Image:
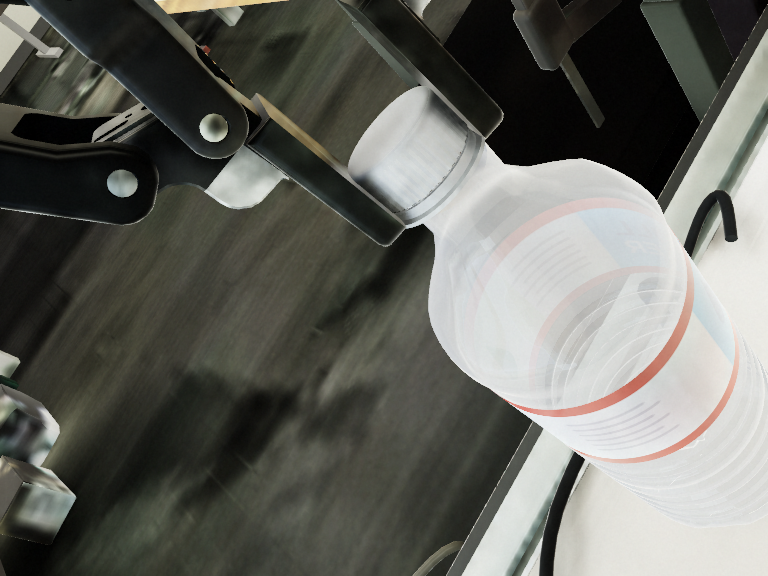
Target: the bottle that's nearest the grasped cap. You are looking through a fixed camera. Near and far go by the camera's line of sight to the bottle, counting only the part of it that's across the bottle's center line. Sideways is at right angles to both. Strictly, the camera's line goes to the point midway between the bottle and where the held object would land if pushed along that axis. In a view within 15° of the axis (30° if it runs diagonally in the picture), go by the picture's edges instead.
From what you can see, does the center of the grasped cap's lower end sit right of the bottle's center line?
no

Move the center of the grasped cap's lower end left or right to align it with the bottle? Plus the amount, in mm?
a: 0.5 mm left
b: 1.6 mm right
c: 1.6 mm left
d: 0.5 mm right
b

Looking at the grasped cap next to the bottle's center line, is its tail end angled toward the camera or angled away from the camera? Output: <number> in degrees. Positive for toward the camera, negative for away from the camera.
-14.4

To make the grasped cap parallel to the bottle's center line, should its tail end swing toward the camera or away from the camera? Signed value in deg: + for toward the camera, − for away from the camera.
14.4

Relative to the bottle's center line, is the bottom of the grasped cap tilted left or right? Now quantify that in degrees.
3.0° right

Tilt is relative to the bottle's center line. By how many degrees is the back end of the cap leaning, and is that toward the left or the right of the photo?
3.0°, toward the left.
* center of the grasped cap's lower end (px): [438, 179]
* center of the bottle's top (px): [472, 203]
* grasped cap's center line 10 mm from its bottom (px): [406, 150]
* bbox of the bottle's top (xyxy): [430, 160, 518, 246]
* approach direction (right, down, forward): [0.61, 0.47, 0.64]
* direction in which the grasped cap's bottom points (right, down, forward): [0.72, 0.55, 0.42]
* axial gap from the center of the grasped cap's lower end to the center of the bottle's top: 12.1 mm
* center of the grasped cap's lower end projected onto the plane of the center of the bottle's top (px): [468, 208]
